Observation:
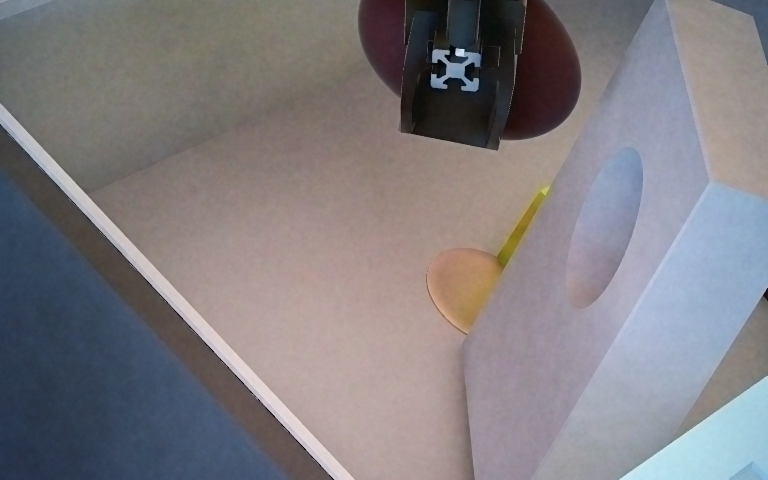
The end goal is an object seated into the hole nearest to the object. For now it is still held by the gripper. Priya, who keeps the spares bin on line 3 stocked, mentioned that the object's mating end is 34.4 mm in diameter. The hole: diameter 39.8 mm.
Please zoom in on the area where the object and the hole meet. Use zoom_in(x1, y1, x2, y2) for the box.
zoom_in(338, 0, 768, 430)
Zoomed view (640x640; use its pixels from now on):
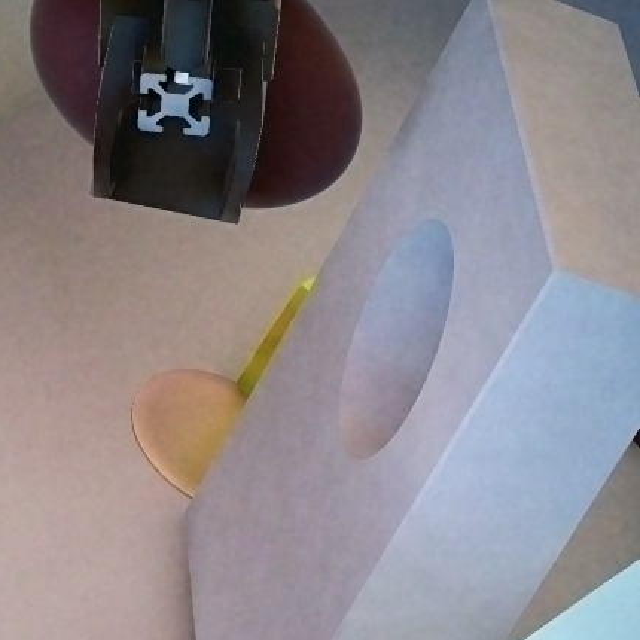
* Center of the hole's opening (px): [395, 338]
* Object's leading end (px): [341, 161]
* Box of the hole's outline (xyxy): [339, 218, 454, 459]
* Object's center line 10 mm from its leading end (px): [294, 130]
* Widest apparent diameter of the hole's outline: 253 px
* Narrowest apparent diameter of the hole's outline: 84 px
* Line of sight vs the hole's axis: 71°
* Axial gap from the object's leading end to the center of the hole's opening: 13.2 mm
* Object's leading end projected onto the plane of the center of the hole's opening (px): [415, 187]
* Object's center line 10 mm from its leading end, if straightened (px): [285, 141]
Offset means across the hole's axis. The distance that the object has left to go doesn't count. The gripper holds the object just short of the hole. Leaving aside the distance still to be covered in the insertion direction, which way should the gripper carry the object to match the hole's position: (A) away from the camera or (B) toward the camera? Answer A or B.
B
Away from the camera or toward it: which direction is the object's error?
Away from the camera.
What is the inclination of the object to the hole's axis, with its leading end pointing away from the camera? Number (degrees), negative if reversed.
+9
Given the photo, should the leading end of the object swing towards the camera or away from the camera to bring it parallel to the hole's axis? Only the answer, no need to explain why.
Towards
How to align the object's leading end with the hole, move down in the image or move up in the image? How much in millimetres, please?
23.8 mm down
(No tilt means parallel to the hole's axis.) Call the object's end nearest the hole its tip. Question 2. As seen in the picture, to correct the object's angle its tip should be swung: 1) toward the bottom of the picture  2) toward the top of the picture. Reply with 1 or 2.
2
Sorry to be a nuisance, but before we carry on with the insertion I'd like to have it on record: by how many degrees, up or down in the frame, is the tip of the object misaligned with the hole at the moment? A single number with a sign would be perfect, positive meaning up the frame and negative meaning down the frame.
-12°
